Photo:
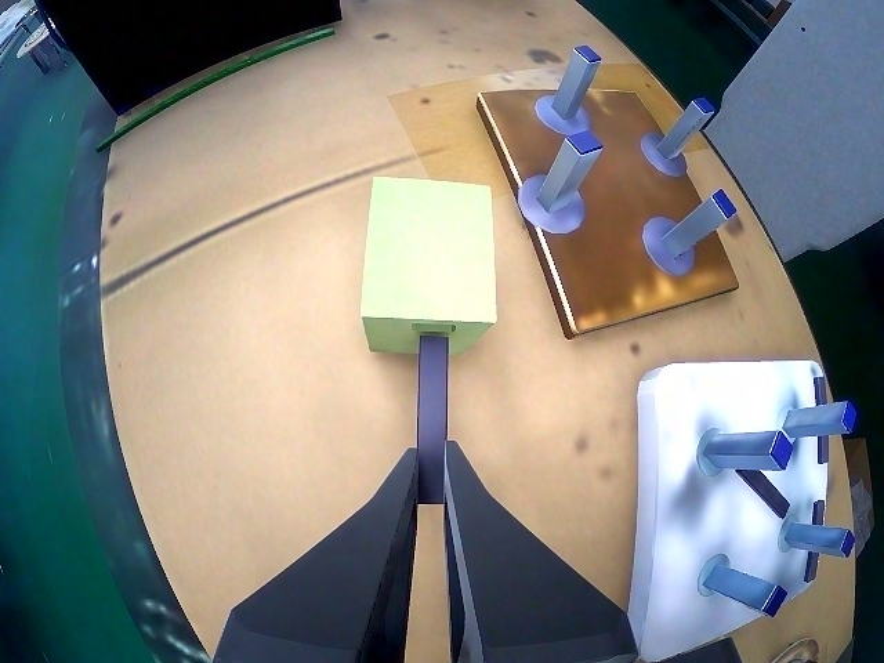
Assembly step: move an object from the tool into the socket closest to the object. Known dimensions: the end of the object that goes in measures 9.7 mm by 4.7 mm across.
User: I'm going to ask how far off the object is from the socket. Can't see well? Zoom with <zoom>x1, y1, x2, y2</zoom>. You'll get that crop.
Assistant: <zoom>350, 300, 520, 470</zoom>
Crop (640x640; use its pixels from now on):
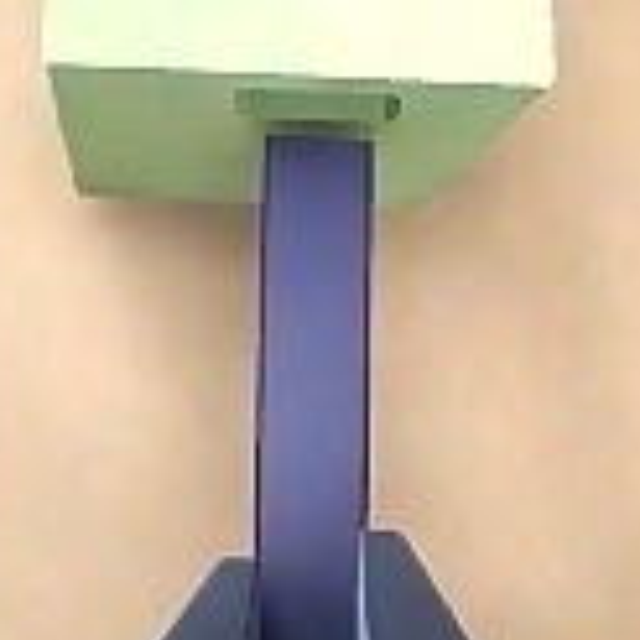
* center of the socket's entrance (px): [317, 106]
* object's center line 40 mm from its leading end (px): [309, 621]
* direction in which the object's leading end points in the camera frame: [0.02, -0.97, 0.25]
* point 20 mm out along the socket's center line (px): [314, 355]
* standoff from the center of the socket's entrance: 1.2 mm
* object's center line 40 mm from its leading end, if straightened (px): [313, 620]
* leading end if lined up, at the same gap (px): [317, 121]
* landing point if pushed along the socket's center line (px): [320, 122]
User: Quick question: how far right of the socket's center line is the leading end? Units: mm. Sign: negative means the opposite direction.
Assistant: 0.2
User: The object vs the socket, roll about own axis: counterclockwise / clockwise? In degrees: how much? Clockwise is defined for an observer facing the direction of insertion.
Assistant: 0°
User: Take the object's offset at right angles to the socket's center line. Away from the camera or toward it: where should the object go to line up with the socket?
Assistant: Toward it
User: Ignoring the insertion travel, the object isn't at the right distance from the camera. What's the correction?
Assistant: Bring it closer to the camera.
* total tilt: 1°
